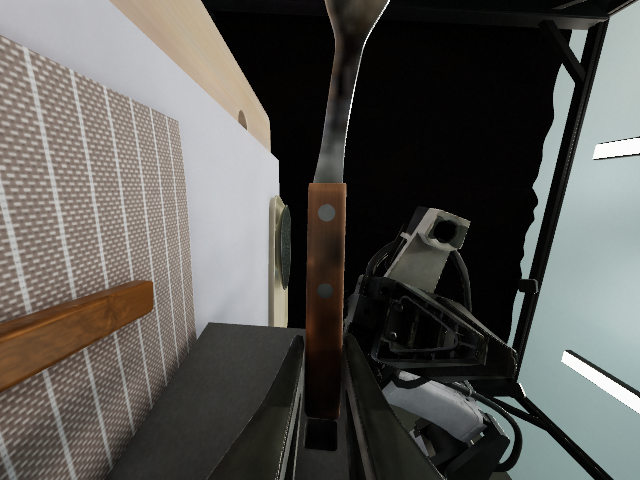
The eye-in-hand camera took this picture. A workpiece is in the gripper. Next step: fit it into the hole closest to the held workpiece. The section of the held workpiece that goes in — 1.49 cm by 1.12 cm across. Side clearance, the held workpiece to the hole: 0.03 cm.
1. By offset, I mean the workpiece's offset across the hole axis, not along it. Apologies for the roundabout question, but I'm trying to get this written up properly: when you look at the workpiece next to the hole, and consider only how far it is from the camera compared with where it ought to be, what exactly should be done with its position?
Move it closer to the camera
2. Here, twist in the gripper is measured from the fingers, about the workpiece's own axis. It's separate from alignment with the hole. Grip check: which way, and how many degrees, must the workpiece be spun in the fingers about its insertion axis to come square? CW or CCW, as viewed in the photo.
CCW 5°
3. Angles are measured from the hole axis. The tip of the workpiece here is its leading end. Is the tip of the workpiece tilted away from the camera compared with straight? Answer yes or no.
no
